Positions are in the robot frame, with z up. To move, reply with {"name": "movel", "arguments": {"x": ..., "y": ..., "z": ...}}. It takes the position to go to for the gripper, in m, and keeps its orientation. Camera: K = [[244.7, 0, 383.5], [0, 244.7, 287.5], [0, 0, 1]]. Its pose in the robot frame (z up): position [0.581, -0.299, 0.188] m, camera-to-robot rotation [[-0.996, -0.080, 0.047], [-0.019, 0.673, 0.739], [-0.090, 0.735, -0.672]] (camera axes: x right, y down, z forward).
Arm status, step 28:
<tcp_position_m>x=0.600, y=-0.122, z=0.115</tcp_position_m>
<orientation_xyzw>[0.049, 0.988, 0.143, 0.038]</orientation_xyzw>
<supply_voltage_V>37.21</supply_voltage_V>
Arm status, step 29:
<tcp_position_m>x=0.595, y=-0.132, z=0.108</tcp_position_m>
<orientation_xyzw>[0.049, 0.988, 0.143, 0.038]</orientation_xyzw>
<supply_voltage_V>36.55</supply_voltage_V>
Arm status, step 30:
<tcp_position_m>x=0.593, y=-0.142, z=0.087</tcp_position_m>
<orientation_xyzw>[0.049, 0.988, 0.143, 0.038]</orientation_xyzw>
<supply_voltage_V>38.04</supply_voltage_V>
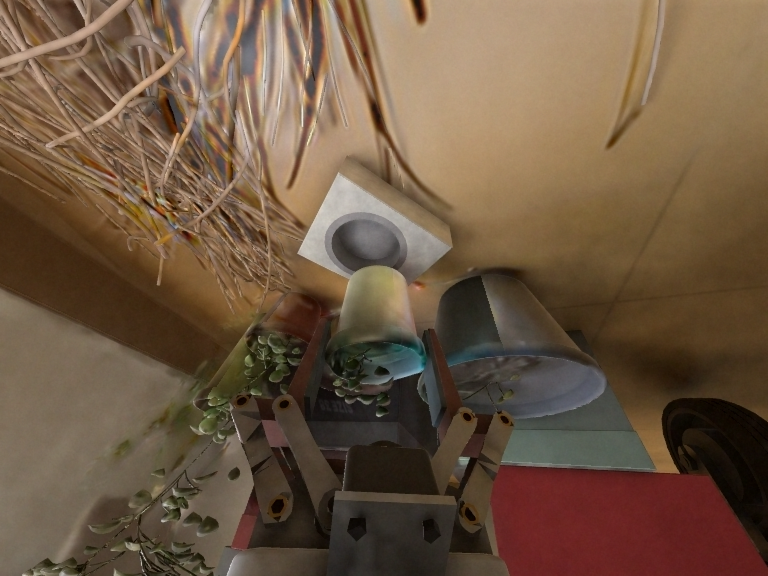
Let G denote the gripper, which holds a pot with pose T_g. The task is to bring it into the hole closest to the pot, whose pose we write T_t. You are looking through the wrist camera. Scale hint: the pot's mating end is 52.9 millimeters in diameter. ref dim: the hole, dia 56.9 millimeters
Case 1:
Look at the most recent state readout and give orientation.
[0.049, 0.988, 0.143, 0.038]
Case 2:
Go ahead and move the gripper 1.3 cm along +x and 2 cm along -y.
{"name": "movel", "arguments": {"x": 0.606, "y": -0.162, "z": 0.087}}
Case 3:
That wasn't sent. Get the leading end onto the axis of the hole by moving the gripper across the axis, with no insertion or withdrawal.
{"name": "movel", "arguments": {"x": 0.605, "y": -0.167, "z": 0.087}}
